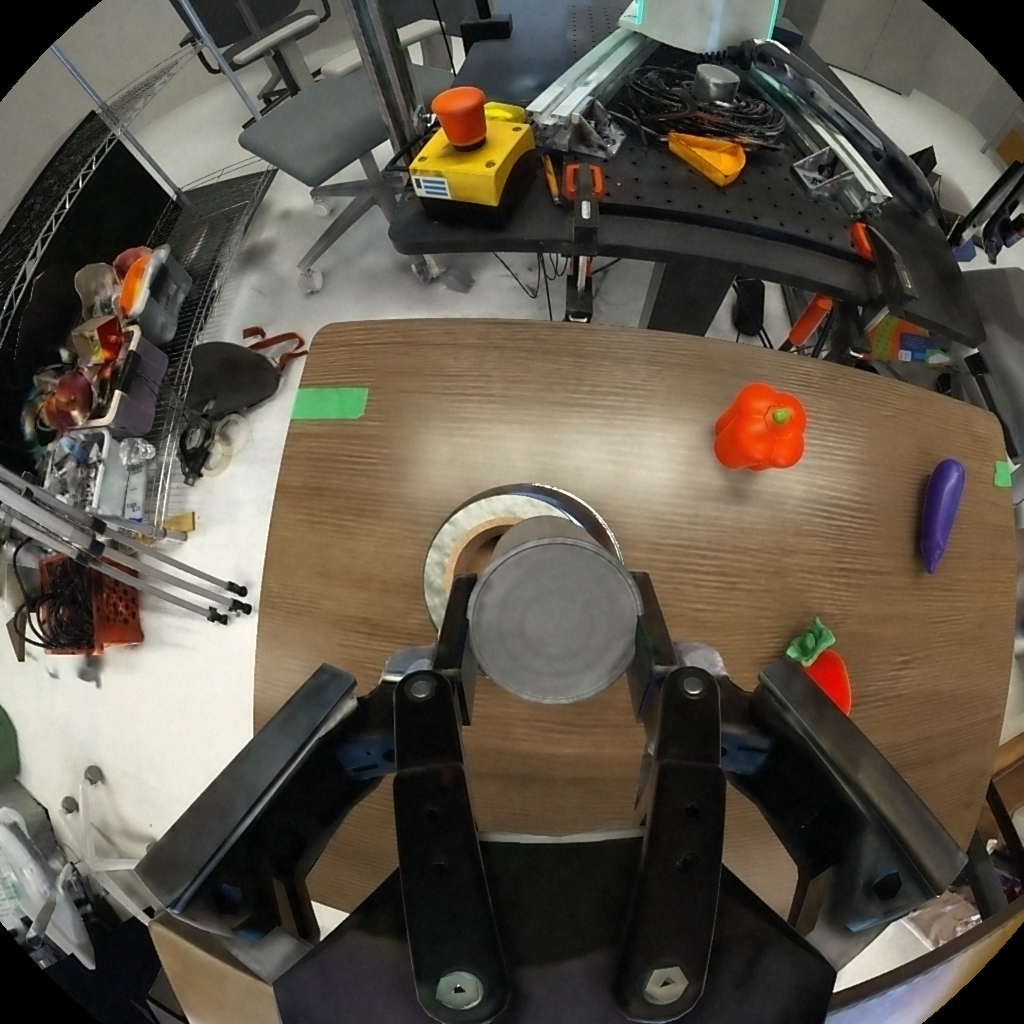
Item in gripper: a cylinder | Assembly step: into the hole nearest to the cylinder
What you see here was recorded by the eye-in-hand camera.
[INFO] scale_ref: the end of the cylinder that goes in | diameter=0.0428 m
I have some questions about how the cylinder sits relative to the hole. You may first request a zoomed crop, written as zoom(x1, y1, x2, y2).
zoom(410, 440, 720, 750)
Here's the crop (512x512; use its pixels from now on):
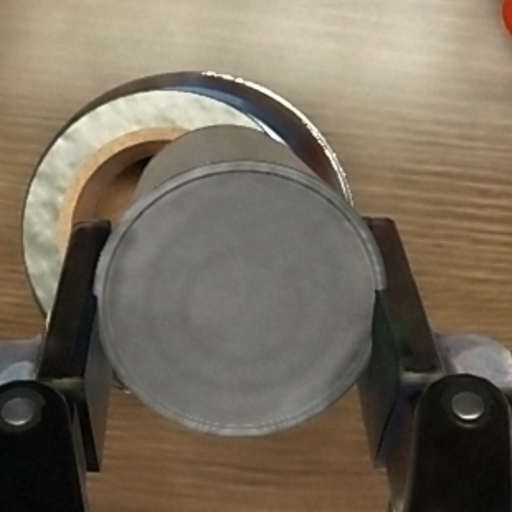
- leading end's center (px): (225, 218)
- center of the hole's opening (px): (162, 232)
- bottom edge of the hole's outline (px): (162, 326)
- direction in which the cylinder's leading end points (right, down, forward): [0.04, -0.07, 1.00]
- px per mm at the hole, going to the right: 4.2
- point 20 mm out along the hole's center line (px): (153, 229)
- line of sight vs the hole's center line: 6 deg
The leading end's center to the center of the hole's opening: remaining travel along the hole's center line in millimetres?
Hard to tell from nearly end-on: probably 0 to 17 mm. A look from the side would settle it.
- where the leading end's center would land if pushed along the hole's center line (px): (225, 219)
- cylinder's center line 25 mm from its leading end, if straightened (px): (224, 212)
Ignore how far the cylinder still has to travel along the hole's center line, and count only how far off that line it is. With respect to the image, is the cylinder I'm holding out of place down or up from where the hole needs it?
up
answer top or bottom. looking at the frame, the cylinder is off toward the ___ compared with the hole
top
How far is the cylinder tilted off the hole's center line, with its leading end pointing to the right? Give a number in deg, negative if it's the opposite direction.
-3
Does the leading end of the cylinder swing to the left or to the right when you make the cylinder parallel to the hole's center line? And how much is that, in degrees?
3 deg right
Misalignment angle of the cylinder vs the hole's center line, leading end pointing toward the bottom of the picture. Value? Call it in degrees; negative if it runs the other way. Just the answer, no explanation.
-14
